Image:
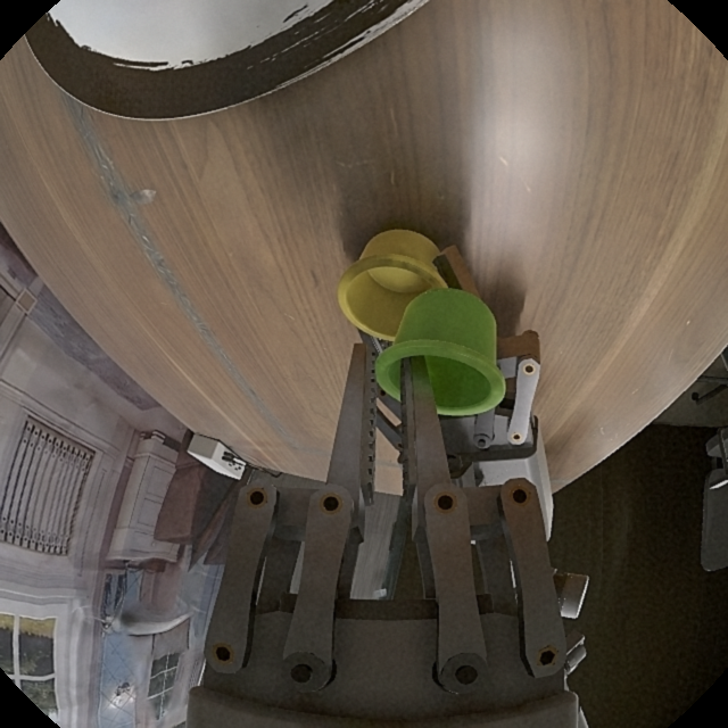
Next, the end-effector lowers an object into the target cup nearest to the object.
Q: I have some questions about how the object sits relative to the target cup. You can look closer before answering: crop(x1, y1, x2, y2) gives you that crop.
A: crop(270, 160, 600, 490)
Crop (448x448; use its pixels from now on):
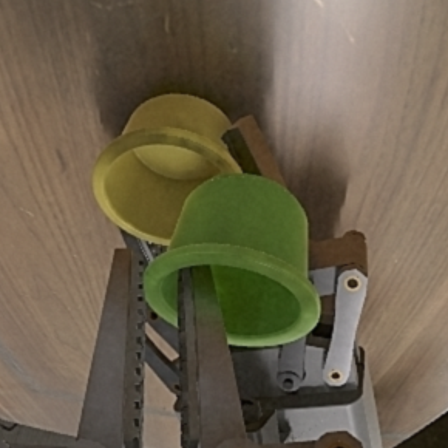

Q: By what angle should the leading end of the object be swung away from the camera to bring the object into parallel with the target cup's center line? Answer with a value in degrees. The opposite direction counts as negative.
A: 3.9

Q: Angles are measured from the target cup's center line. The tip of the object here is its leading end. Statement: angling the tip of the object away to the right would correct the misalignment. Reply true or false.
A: false

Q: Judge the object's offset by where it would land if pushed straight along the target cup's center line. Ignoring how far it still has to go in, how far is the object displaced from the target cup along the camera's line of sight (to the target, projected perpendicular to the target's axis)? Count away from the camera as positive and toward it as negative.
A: -6.9 mm
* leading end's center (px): [246, 213]
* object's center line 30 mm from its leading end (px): [231, 294]
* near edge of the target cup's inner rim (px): [169, 145]
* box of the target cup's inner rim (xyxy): [104, 145, 232, 239]
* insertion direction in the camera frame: [0.21, -0.81, 0.55]
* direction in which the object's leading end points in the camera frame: [0.28, -0.83, 0.48]
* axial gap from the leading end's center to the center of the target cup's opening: 9.2 mm
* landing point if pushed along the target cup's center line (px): [247, 193]
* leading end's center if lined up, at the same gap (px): [163, 216]
